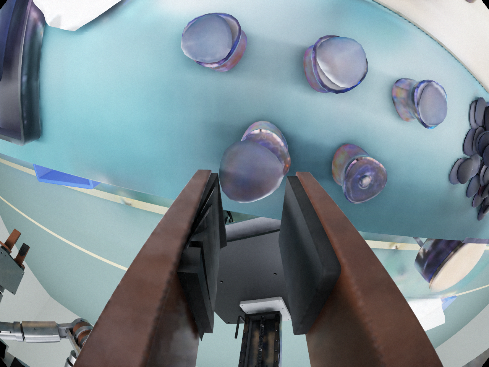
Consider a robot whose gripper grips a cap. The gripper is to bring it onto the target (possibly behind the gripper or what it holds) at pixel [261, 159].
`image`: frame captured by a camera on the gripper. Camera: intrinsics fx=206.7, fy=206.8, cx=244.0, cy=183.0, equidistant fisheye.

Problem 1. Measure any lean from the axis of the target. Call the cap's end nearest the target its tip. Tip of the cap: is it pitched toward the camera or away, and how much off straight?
Away, 7.5°
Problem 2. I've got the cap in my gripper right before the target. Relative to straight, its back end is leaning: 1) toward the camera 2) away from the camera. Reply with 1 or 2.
1
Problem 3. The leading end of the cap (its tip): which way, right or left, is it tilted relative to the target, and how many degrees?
Left, 5.3°
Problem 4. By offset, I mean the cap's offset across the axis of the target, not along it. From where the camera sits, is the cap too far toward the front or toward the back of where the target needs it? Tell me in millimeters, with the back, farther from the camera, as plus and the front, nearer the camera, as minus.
-2.0 mm
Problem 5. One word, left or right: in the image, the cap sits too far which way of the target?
left
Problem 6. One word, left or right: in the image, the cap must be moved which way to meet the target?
right
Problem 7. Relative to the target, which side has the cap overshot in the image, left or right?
Left
